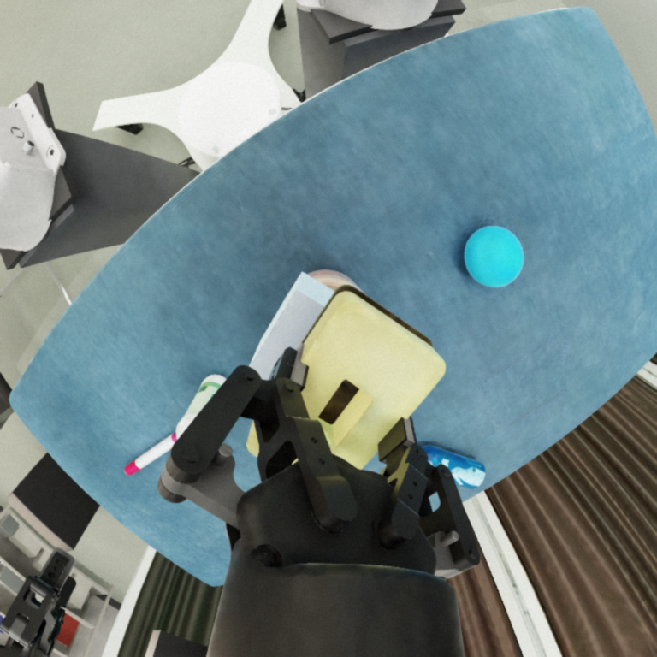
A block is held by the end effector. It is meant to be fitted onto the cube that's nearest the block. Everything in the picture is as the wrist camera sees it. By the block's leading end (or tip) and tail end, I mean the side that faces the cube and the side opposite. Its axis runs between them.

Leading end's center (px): (339, 383)
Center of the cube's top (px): (315, 361)
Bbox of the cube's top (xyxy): [243, 288, 389, 422]
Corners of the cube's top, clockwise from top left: (295, 288), (389, 345), (331, 422), (243, 377)
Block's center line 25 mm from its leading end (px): (342, 405)
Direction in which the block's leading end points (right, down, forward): [-0.03, -0.33, 0.94]
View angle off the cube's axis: 25 degrees
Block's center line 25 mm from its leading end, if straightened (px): (341, 405)
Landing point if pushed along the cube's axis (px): (337, 371)
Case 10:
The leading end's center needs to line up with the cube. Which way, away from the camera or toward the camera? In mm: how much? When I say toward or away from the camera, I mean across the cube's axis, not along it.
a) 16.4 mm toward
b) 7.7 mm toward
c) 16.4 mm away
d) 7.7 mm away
b
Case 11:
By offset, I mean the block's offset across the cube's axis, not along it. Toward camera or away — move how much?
7.7 mm toward the camera.
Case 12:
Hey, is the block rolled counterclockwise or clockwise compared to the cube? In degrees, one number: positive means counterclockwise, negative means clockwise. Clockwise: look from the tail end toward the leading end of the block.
-1
